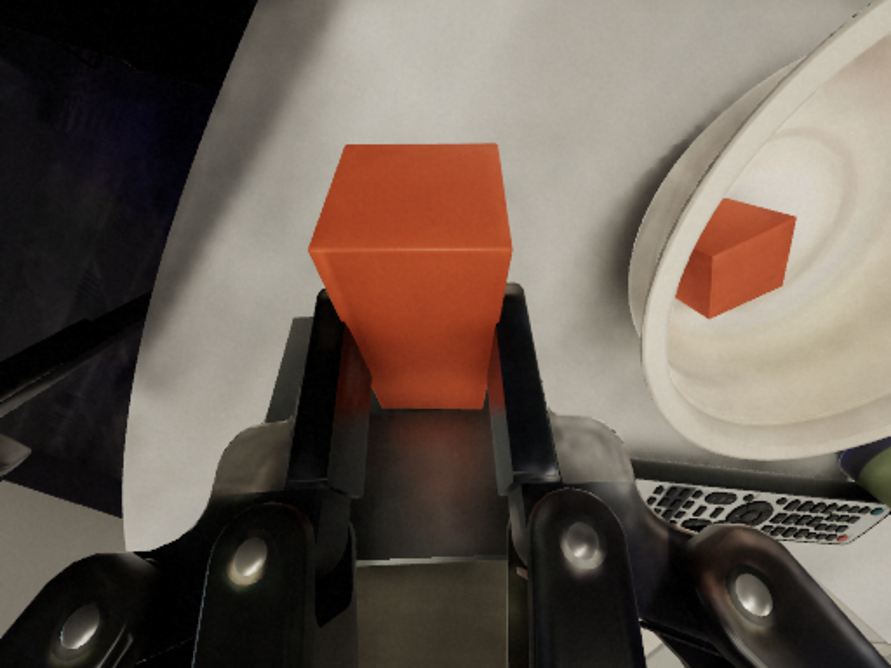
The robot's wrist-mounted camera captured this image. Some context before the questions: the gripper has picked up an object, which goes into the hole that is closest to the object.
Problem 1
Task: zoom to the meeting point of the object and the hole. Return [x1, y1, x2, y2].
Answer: [250, 90, 610, 450]
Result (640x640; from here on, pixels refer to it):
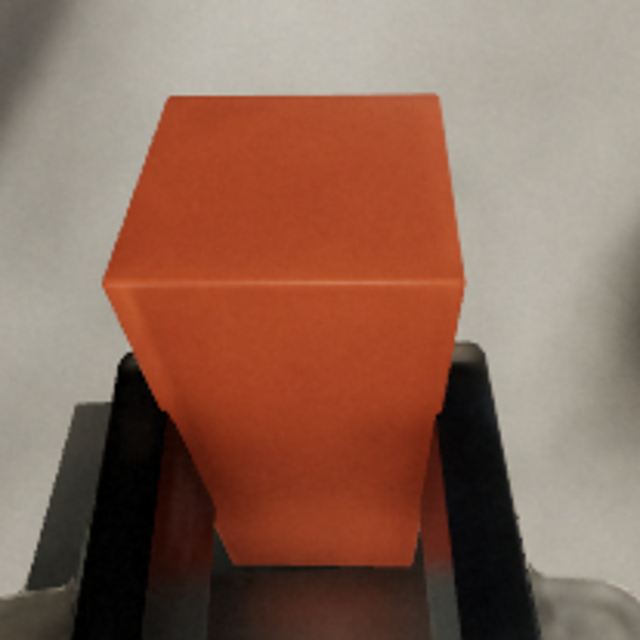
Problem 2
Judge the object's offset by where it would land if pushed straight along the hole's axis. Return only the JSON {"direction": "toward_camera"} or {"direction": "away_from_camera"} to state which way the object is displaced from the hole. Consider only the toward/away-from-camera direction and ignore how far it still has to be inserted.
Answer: {"direction": "toward_camera"}
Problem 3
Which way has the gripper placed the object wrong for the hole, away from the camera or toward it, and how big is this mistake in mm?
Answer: Toward the camera, 3 mm.
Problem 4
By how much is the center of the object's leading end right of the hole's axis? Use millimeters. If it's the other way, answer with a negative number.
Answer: 12
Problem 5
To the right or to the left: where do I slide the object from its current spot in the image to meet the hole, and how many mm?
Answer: To the left, 12 mm
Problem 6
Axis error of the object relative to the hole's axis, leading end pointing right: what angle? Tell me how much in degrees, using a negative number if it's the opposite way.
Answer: -0.1
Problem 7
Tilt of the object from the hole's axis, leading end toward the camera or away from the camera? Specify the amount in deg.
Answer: away, 0.3 degrees
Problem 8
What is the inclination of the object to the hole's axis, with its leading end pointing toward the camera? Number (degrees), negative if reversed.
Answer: -0.3
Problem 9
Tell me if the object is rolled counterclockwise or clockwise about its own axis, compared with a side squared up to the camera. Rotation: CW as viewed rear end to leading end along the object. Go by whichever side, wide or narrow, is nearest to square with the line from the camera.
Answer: clockwise
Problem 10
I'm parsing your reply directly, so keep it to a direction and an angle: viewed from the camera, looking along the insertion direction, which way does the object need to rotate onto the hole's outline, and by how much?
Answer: counterclockwise 2.9°
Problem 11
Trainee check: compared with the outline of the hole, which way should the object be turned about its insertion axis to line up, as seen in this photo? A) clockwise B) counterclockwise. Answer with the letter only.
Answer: B
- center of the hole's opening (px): (253, 491)
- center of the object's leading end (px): (325, 486)
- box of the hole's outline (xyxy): [156, 419, 340, 576]
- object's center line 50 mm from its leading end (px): (302, 255)
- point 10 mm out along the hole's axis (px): (244, 462)
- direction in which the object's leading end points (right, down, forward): [0.02, 0.56, 0.83]
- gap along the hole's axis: 2 mm
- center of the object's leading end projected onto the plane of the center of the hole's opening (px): (325, 491)
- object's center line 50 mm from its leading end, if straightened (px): (301, 254)
